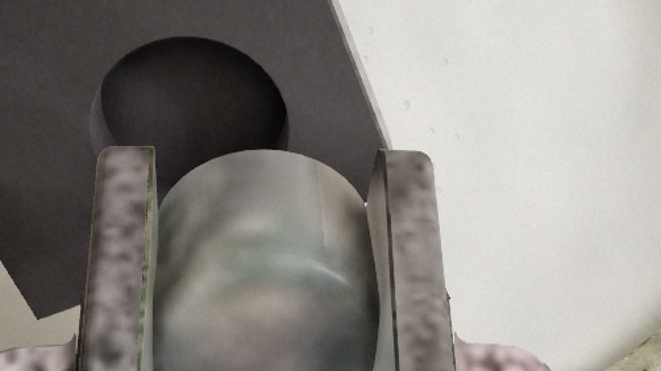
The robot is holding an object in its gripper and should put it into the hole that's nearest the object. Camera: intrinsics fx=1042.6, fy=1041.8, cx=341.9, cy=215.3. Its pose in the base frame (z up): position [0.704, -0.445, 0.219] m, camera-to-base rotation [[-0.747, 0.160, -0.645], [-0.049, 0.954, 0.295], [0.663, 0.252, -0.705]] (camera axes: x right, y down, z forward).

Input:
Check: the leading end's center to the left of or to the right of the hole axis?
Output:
right
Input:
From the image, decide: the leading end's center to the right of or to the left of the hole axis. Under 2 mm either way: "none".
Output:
right
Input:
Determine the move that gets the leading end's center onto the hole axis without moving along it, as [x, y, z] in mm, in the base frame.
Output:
[9.9, -1.5, -7.1]
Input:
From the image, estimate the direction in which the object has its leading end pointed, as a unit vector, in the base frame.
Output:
[-0.56, -0.33, -0.76]
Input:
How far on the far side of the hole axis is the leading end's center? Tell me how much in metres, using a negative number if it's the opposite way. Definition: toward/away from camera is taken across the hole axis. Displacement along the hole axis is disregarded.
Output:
0.001
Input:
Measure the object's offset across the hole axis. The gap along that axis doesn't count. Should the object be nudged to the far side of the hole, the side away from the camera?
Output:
No
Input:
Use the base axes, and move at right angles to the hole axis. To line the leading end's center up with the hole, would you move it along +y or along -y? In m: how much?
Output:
-y, 0.001 m
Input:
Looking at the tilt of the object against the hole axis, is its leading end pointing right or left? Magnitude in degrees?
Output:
left, 1°
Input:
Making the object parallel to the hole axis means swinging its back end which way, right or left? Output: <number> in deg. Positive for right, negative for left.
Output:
-1
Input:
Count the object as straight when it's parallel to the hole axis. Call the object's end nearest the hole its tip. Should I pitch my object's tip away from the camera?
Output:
Yes.
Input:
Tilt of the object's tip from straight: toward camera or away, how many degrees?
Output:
Toward, 9°
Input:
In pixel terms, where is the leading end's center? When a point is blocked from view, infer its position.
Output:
(263, 240)
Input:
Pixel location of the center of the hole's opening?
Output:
(190, 131)
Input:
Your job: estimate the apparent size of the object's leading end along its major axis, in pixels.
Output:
218 px
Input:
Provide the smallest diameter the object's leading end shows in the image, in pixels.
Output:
171 px
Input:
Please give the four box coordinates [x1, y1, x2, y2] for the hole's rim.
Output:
[90, 36, 289, 218]
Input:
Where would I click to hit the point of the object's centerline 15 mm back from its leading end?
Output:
(264, 312)
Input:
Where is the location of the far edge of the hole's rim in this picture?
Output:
(185, 218)
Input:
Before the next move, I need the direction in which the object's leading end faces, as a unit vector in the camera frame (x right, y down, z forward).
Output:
[-0.07, -0.60, 0.80]
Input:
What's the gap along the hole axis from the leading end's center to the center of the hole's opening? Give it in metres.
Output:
0.034 m
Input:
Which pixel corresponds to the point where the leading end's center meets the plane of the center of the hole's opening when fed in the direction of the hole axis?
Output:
(263, 142)
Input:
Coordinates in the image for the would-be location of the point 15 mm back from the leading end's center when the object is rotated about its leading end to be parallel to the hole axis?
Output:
(263, 298)
